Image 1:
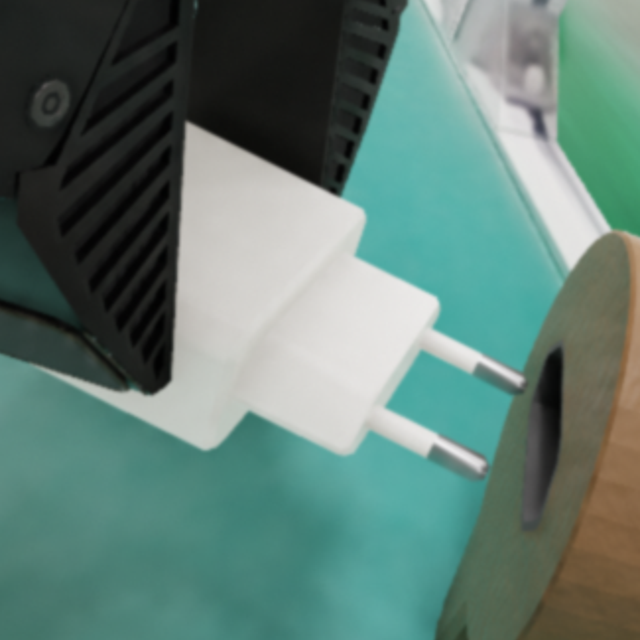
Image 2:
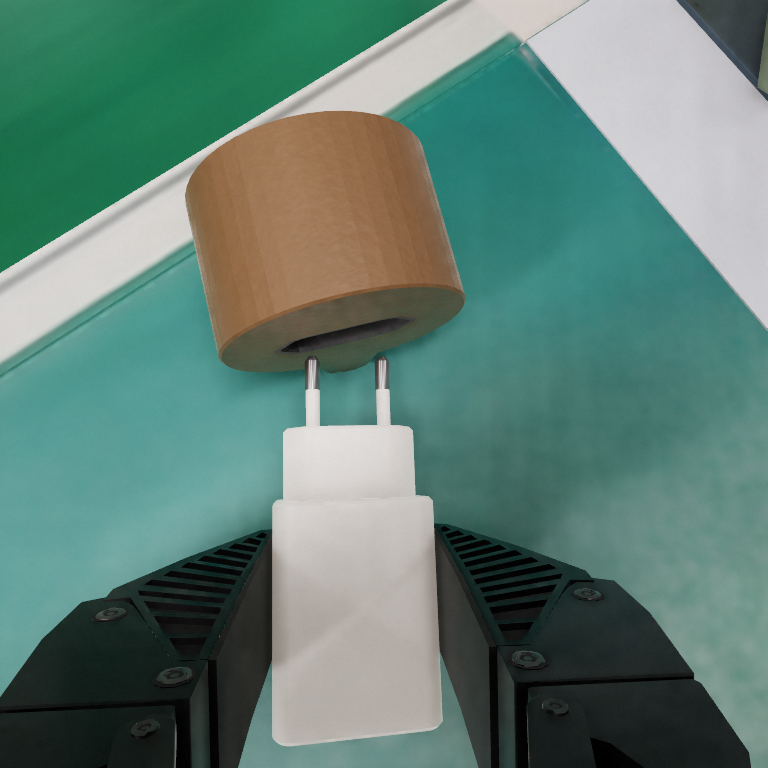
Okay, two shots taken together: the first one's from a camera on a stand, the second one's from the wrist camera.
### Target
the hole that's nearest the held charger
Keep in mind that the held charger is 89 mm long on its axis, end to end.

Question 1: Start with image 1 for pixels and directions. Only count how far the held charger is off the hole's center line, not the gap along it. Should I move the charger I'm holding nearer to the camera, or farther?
I should move it nearer.
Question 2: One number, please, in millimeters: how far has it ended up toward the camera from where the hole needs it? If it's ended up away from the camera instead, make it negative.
-2.5 mm
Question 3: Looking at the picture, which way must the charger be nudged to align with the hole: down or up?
Up
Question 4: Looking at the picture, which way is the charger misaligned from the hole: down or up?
Down
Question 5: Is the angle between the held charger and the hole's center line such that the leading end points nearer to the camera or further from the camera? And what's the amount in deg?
9.6 degrees nearer
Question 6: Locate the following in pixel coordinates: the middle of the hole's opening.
(543, 427)
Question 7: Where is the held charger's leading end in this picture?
(507, 428)
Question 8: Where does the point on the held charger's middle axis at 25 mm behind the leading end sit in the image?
(364, 357)
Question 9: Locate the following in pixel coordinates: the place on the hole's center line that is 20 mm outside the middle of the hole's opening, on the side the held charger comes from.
(421, 387)
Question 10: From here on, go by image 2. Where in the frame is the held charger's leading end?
(347, 356)
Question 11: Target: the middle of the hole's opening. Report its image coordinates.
(345, 335)
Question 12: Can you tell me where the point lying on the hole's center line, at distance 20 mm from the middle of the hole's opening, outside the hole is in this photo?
(363, 409)
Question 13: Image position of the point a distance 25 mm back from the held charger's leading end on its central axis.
(349, 451)
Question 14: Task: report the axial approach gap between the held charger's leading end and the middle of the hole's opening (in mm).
4.9
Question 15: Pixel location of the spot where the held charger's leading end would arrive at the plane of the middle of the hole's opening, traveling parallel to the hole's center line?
(343, 339)
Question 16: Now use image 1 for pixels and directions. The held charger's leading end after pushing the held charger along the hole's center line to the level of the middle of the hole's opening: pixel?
(536, 437)
